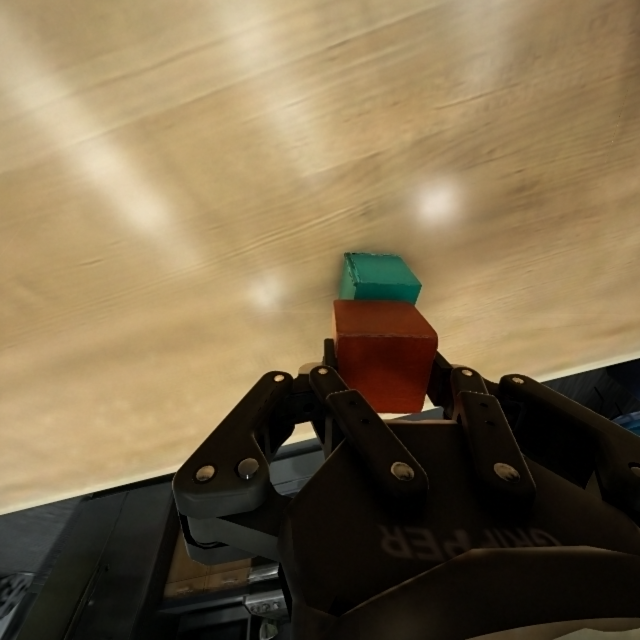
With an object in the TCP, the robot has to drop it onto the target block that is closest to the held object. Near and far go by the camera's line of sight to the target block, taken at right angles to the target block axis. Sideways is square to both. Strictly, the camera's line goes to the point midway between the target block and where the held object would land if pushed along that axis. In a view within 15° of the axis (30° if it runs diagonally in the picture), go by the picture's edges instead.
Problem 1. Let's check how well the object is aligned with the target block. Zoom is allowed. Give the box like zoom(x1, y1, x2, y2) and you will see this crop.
zoom(300, 260, 490, 450)
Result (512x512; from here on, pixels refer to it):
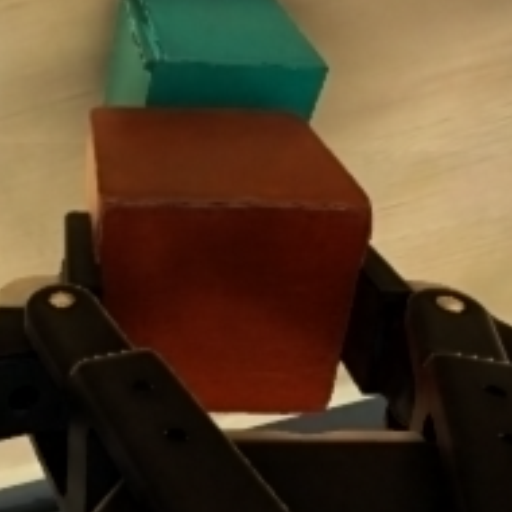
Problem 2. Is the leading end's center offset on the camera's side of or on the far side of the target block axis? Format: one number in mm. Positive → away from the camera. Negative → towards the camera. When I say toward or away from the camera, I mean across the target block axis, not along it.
+6.4
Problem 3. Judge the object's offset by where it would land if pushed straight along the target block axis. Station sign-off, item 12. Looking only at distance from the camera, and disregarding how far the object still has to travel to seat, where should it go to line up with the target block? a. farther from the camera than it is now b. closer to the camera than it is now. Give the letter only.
b
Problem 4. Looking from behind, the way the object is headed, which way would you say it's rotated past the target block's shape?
Counterclockwise.
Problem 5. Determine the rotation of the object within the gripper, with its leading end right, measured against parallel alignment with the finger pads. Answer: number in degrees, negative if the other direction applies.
-0.4
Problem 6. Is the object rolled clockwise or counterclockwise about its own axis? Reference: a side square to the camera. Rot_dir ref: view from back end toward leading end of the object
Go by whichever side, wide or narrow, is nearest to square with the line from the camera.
clockwise
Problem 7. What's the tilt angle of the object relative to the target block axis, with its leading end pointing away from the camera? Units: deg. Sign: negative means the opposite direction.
+13.8
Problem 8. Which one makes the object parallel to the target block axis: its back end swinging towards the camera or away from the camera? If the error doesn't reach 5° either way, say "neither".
away
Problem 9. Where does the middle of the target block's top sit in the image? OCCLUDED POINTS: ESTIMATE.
(220, 139)
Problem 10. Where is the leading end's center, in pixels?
(182, 197)
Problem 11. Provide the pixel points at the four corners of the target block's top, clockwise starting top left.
(148, 59), (332, 66), (280, 206), (120, 205)
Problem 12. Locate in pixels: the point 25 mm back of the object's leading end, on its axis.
(200, 249)
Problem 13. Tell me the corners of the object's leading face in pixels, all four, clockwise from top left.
(88, 104), (297, 108), (267, 281), (80, 277)
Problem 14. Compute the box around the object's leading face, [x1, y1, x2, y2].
[80, 104, 297, 281]
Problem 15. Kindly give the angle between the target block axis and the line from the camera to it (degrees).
39.9
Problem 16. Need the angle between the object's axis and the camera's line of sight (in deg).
29.2
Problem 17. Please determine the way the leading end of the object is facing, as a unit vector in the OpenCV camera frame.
[0.00, -0.42, 0.91]
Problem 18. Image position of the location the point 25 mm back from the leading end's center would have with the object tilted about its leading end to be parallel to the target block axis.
(209, 267)
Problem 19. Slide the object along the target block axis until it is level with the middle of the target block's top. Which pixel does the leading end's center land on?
(175, 178)
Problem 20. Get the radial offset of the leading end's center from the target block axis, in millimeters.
15.8
